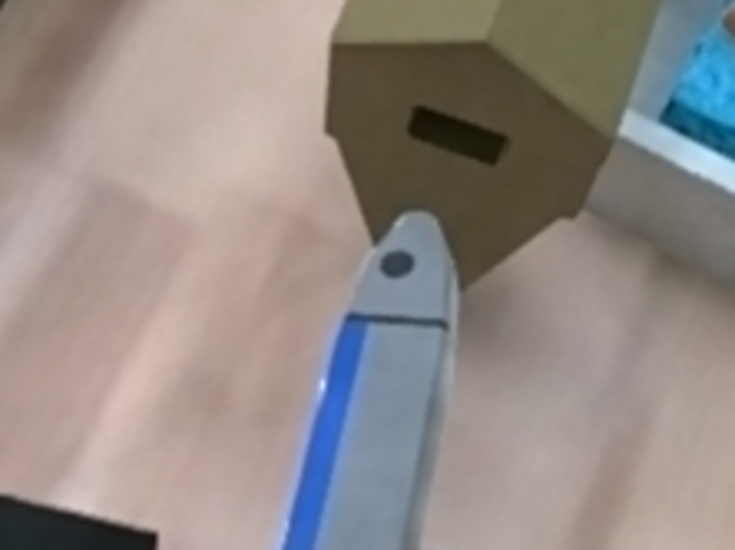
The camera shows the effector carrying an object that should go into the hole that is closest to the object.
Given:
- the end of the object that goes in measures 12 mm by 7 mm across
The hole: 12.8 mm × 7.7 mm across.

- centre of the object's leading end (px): [422, 228]
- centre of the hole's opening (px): [458, 136]
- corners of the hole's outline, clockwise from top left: [412, 102], [513, 137], [502, 169], [406, 136]
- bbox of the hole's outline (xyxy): [406, 102, 513, 169]
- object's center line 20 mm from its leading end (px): [389, 374]
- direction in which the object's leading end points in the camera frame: [0.20, -0.85, 0.50]
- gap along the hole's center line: 16 mm
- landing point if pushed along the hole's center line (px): [466, 112]

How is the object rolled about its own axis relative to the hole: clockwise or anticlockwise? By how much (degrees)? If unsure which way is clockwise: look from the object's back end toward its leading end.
17° anticlockwise

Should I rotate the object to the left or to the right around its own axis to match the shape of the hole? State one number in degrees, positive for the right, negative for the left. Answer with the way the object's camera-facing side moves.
17

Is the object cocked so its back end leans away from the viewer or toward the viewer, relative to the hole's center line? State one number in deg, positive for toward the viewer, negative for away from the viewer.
12

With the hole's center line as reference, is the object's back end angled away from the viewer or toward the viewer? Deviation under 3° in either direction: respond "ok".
toward

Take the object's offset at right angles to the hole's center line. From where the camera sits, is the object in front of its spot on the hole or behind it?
in front
